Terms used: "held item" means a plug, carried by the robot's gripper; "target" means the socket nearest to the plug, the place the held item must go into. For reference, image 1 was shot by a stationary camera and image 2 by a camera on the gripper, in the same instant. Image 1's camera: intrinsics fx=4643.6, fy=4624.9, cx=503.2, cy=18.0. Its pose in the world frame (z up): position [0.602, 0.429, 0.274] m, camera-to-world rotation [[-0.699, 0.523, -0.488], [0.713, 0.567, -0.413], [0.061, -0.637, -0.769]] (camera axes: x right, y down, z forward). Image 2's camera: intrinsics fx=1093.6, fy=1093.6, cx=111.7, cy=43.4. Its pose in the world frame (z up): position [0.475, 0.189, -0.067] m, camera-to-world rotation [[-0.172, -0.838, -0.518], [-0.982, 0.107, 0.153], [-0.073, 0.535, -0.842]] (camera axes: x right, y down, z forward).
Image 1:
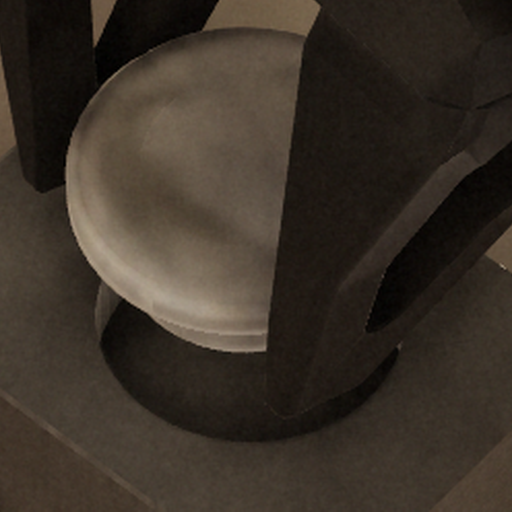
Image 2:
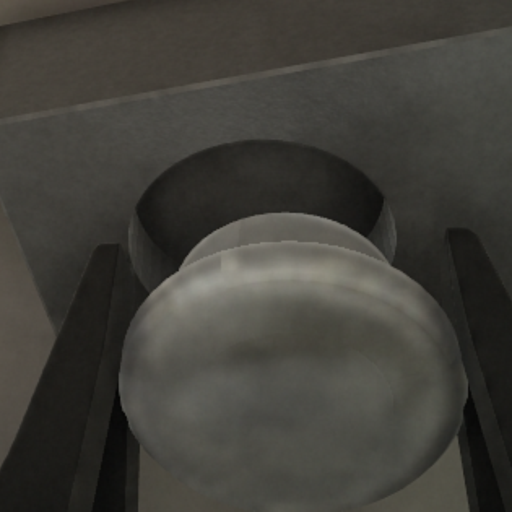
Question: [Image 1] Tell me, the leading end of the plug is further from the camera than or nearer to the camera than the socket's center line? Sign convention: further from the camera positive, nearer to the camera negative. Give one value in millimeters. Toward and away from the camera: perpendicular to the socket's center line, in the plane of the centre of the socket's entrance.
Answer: 3

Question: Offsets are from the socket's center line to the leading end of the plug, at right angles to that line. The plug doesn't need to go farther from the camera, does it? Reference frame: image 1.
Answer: No, it doesn't.

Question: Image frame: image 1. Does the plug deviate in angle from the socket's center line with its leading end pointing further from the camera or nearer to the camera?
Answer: further

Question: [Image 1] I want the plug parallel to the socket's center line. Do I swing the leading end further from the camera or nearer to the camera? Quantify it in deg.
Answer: nearer, 3°
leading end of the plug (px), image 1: (246, 246)
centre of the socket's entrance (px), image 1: (250, 314)
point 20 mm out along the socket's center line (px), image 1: (253, 215)
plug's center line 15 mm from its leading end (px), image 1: (243, 176)
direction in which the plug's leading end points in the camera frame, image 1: [-0.02, 0.59, 0.81]
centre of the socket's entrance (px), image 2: (260, 245)
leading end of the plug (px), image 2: (284, 302)
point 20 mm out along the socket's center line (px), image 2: (267, 355)
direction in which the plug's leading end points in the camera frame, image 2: [0.10, -0.48, 0.87]
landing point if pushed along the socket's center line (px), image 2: (280, 252)
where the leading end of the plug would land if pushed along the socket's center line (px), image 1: (245, 294)
